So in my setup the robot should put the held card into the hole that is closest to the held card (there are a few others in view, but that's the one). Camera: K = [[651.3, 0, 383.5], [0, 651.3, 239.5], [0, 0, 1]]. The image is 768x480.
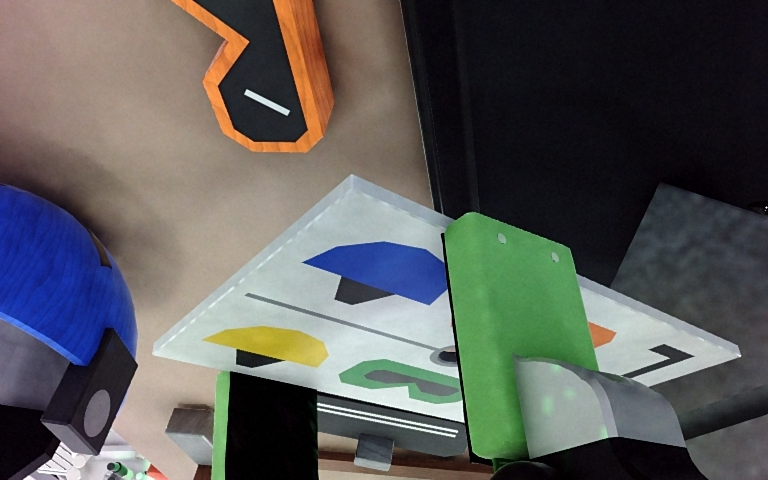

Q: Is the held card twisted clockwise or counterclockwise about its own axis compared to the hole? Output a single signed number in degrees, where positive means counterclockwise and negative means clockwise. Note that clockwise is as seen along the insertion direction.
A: 0
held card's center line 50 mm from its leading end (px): (474, 354)
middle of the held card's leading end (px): (607, 394)
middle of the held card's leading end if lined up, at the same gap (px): (608, 378)
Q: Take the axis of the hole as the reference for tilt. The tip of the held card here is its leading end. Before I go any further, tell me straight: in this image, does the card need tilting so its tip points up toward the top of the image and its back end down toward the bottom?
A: No
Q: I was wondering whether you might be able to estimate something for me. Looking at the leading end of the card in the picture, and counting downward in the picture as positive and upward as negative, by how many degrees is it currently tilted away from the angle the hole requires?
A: -5°
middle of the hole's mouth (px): (698, 422)
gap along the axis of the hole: 35.0 mm
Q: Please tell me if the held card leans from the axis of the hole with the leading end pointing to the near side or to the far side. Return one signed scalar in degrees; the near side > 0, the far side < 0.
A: -14
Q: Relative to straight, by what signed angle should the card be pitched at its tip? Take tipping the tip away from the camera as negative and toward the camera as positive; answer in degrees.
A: +14°
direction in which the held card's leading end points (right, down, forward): [0.79, 0.31, 0.54]
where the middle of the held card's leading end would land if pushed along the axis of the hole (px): (699, 438)
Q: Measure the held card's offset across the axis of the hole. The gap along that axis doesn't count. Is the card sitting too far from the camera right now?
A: No
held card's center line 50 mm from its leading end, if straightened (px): (455, 321)
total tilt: 15°
